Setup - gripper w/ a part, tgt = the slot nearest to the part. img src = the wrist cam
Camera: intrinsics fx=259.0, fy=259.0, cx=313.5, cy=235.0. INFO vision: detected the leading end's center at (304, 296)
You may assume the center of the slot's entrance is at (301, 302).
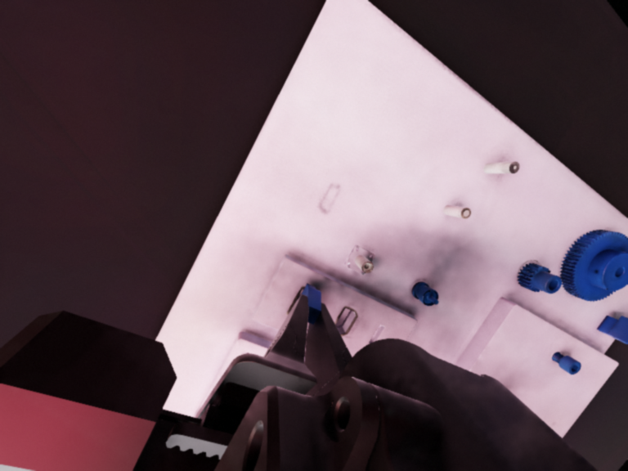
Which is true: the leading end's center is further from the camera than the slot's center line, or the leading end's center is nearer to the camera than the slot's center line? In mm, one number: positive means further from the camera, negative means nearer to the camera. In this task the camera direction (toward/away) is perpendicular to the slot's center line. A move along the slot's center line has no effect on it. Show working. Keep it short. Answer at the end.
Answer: Leading end at (304, 296), slot at (301, 302)
Gap along the axis ≈ 0.8 mm
Pushed straight in, it lands at (304, 295)
Its miss has a component of 5.8 px nearer to the camera
Scale that way ≈ 1.3 px/mm
Offset = 5.8 / 1.3 = 4.5 mm
So: -4.5
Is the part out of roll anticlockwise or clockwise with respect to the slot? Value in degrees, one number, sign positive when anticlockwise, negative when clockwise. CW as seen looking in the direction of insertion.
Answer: +1
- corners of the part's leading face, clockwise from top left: (306, 283), (315, 286), (303, 309), (294, 305)
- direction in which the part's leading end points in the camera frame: [-0.17, -0.20, 0.96]
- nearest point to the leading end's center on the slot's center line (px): (301, 303)
